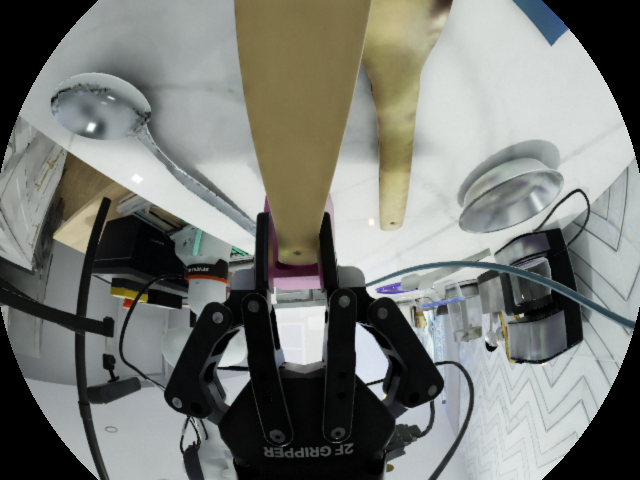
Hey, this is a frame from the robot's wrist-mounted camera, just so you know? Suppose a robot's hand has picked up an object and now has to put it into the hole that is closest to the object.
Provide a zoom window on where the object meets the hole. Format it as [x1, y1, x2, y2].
[180, 150, 370, 340]
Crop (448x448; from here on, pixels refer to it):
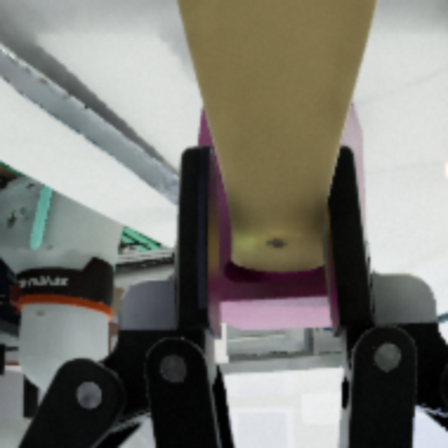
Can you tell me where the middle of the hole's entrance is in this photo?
(269,266)
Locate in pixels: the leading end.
(278,261)
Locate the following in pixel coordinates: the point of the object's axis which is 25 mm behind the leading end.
(278,231)
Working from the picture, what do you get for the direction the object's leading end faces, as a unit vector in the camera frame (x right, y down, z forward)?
[-0.08, 0.37, 0.92]
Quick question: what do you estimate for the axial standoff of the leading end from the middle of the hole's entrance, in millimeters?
3
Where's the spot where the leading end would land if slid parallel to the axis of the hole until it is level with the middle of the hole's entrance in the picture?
(282,264)
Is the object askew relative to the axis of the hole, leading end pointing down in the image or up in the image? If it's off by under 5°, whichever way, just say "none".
none
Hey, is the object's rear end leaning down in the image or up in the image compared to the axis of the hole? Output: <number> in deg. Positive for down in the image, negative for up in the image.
0
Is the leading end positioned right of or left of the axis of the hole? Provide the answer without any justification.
right
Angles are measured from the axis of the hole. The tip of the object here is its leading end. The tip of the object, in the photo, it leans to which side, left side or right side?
left
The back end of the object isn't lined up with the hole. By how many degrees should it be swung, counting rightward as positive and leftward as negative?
-18°
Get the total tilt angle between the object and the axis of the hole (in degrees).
18
